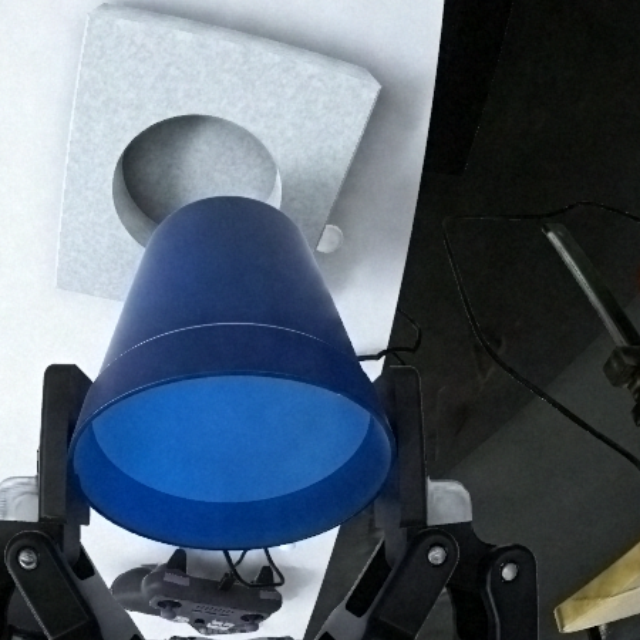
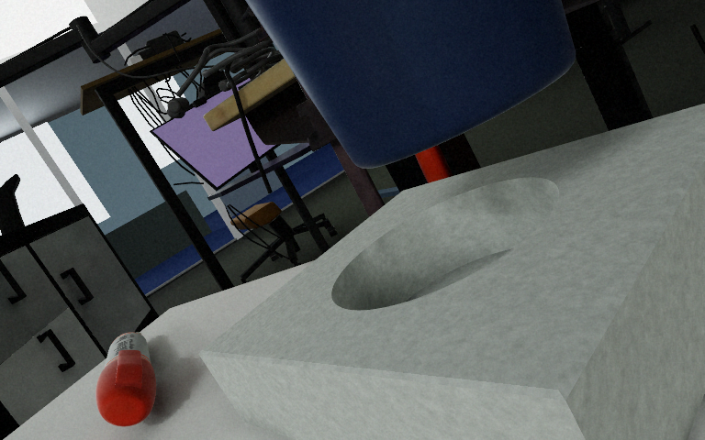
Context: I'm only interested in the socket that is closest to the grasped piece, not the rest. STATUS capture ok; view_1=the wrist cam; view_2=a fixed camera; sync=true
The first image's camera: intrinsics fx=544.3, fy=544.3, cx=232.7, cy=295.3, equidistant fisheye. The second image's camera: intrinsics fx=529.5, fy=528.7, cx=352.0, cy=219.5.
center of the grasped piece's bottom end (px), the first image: (227, 266)
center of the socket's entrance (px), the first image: (196, 194)
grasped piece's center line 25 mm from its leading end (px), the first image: (228, 314)
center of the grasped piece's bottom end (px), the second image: (461, 117)
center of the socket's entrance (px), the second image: (437, 237)
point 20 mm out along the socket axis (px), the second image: (401, 169)
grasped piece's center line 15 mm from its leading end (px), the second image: (434, 60)
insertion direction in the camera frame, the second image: [0.48, 0.85, 0.20]
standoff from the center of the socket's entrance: 24.1 mm
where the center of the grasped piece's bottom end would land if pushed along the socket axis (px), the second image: (502, 202)
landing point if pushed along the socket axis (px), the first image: (227, 229)
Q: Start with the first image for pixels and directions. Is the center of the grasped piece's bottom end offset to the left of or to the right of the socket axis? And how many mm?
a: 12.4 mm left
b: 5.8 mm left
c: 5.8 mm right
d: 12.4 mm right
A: d
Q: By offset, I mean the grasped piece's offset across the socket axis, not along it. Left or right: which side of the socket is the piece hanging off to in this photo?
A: right
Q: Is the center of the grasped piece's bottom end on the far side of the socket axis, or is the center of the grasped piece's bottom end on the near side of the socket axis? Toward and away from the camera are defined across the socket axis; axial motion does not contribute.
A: far side
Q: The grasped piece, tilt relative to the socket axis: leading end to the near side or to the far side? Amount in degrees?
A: 1° to the near side
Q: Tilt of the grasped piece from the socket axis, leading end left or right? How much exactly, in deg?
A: 1° left
